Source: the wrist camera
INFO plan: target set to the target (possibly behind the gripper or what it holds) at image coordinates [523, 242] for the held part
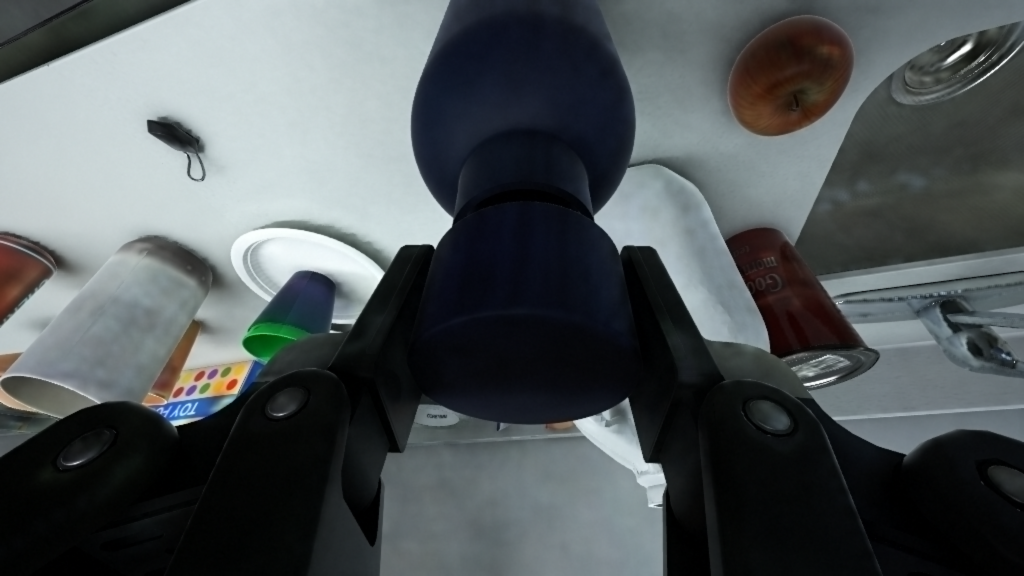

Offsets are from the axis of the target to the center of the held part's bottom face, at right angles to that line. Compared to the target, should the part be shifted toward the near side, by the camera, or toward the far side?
Toward the far side, 1.7 mm.

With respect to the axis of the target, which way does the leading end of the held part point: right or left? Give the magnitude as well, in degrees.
right, 1°

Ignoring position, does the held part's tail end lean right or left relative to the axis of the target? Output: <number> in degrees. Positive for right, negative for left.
-1

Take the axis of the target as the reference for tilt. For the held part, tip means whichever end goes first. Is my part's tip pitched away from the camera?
Yes.

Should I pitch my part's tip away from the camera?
No.
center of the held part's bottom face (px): (525, 277)
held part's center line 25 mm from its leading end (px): (522, 376)
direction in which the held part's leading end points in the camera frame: [0.04, -0.75, 0.66]
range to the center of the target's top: 9.4 cm
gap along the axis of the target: 12.9 mm
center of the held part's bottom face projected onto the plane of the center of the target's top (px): (525, 237)
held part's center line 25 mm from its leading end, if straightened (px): (526, 380)
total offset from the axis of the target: 1.8 mm
